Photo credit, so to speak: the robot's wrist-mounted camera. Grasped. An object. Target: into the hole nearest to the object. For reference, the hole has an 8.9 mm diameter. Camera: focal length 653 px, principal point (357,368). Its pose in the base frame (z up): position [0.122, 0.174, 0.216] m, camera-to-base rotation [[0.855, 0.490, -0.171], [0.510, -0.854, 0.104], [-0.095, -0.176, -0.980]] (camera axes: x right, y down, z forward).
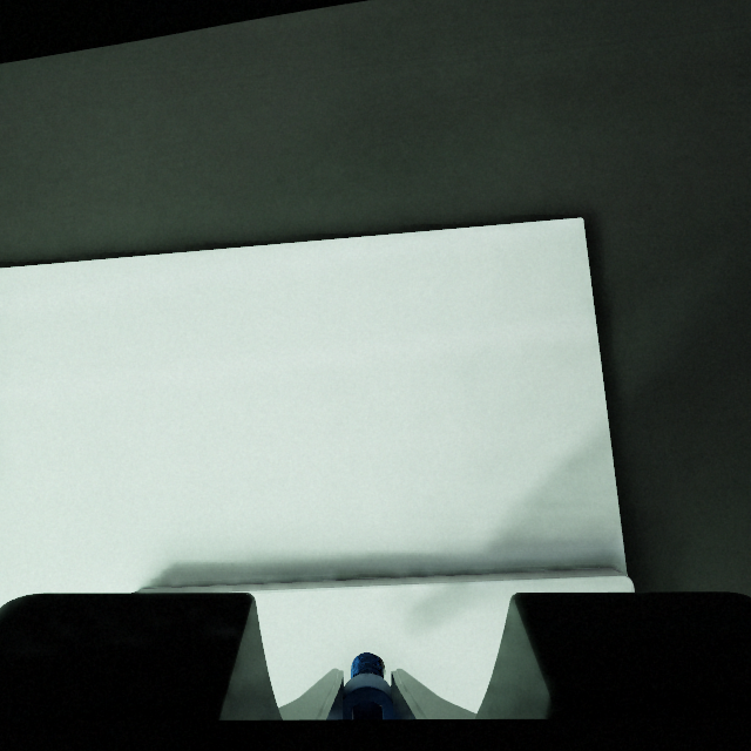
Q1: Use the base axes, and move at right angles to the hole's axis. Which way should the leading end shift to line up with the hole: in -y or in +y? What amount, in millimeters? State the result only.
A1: 4.3 mm -y

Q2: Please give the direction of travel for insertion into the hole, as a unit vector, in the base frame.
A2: [0.00, 0.00, -1.00]

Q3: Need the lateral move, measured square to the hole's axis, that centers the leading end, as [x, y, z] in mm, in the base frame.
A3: [1.9, -4.3, 0.0]

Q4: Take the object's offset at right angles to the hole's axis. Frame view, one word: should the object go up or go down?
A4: down

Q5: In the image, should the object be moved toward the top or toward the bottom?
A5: Bottom

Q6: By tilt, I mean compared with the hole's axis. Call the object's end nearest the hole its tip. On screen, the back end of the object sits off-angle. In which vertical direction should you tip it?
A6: Up

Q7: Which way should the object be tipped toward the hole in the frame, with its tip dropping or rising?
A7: dropping

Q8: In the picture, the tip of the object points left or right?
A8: left

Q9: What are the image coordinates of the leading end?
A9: (366,667)

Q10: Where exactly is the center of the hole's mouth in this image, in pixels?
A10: (369,670)

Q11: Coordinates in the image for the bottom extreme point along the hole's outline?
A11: (369,687)

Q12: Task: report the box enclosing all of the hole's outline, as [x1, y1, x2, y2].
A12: [353, 653, 385, 687]

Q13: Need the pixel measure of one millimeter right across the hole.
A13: 3.5

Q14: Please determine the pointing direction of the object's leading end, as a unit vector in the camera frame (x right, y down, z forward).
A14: [0.02, 0.09, 1.00]

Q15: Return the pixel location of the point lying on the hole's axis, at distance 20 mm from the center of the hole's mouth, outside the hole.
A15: (363,692)

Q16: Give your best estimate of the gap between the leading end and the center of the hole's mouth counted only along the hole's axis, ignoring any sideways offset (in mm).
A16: 15.6

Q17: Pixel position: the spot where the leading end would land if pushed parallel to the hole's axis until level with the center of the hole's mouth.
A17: (371,652)

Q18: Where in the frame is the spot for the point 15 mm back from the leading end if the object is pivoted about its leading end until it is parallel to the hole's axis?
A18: (361,684)

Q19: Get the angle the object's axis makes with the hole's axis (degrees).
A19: 7
